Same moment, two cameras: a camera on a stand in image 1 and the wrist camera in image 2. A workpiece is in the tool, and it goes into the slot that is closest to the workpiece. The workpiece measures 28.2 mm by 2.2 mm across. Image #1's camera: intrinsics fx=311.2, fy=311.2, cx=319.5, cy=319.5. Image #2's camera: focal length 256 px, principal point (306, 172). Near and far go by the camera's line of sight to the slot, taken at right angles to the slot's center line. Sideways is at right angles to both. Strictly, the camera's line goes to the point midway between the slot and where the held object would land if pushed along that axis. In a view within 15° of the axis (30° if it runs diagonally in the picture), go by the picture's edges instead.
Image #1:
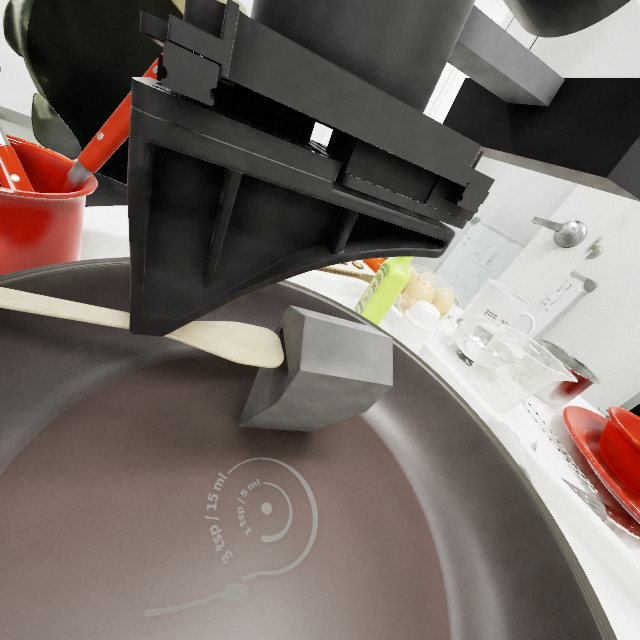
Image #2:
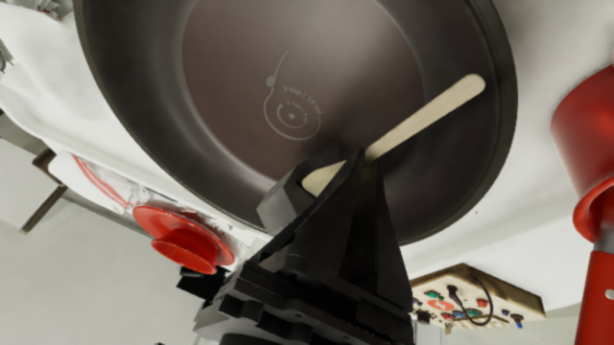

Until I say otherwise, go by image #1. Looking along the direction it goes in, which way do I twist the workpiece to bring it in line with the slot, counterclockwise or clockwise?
Twist it 7° clockwise.

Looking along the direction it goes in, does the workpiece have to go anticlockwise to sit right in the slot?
No
